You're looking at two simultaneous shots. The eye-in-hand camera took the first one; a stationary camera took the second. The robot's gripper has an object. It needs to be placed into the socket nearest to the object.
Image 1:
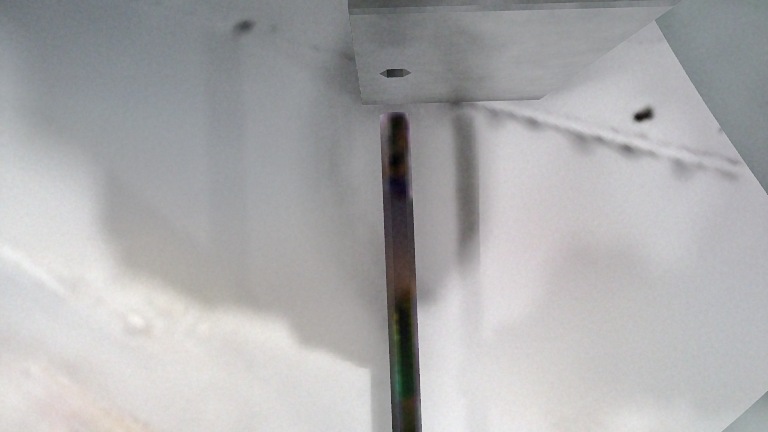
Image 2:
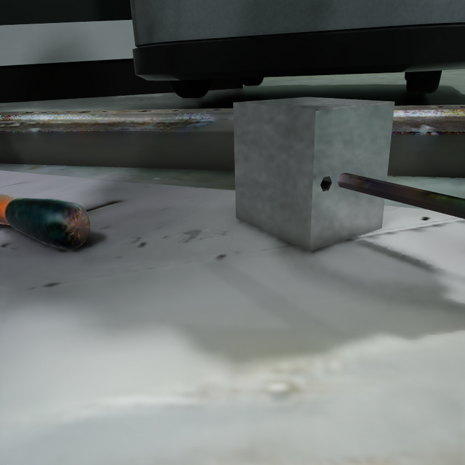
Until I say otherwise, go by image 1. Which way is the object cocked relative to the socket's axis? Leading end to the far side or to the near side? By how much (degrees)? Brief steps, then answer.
If it were straight, the object would be seen about 79° from end-on
It's seen about 78° from end-on
Its tail end leans 79 - 78 = 1° to the near side, so its leading end points to the far side
Answer: 1° to the far side
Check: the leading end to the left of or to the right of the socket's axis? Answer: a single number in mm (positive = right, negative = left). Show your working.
Leading end at [394, 114], socket at [395, 73]
Gap along the axis ≈ 8.3 mm
Pushed straight in, it lands at [393, 68]
Its miss has a component of 2.2 px left
Scale that way ≈ 5.45 px/mm
Offset = 2.2 / 5.45 = 0.4 mm
Answer: -0.4
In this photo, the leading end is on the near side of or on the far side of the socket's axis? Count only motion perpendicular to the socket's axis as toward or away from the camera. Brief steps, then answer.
Image 1: leading end at [394, 114], socket at [395, 73]
Image 2: leading end at [342, 179], socket at [326, 183]
Let g be the gap along the axis, d the offset away from image 1's camera, and s the offset to the right in image 1
s ≈ -0.4 mm
In image 1 it looks 7.1 mm out along the axis: 0.96 g + 0.27 d = 7.1
In image 2 it looks -2.9 mm across the axis (down is positive): 0.93 d - 0.37 s = -2.9
Solving: g = 8.3 mm, d = -3.3 mm
Answer: Near side
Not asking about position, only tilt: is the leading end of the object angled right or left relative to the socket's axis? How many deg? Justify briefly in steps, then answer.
Leading end at [394, 114]
50 mm back along its center line: [405, 391]
If it were straight, that would be at [403, 390]
The difference has a component of 1.8 px right
At about 5.52 px/mm, that's 1.8 / 5.52 = 0.3 mm
Its tail end leans asin(0.3 / 50) = 0° that way
Answer: 0°
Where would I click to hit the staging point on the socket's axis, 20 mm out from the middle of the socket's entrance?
[398, 180]
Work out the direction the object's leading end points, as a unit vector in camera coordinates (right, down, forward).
[-0.04, -1.00, 0.00]
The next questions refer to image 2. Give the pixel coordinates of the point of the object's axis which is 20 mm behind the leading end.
[389, 190]
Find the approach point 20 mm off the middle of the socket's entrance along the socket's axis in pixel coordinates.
[368, 195]
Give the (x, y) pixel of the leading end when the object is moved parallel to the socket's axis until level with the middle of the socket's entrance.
[325, 175]
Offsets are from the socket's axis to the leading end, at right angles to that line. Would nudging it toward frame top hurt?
Yes
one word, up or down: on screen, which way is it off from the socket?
up
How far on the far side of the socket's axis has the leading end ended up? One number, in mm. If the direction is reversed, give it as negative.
-1.6
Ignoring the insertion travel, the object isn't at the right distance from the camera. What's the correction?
Move it farther from the camera.
